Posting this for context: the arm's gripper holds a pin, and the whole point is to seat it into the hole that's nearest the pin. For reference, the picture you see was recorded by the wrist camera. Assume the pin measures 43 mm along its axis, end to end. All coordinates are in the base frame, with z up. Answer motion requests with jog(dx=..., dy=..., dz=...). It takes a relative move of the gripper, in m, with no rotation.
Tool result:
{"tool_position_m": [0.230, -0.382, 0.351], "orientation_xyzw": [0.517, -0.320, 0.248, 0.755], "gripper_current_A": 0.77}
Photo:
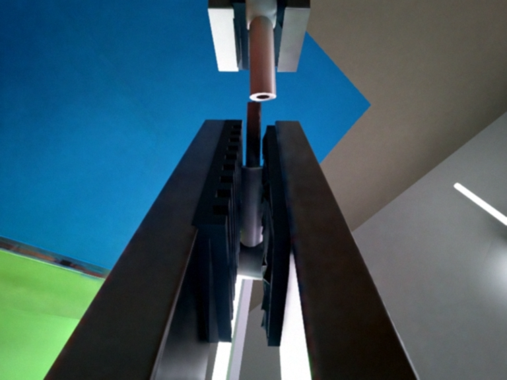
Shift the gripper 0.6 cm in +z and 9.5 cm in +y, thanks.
jog(dx=0.000, dy=0.095, dz=0.006)
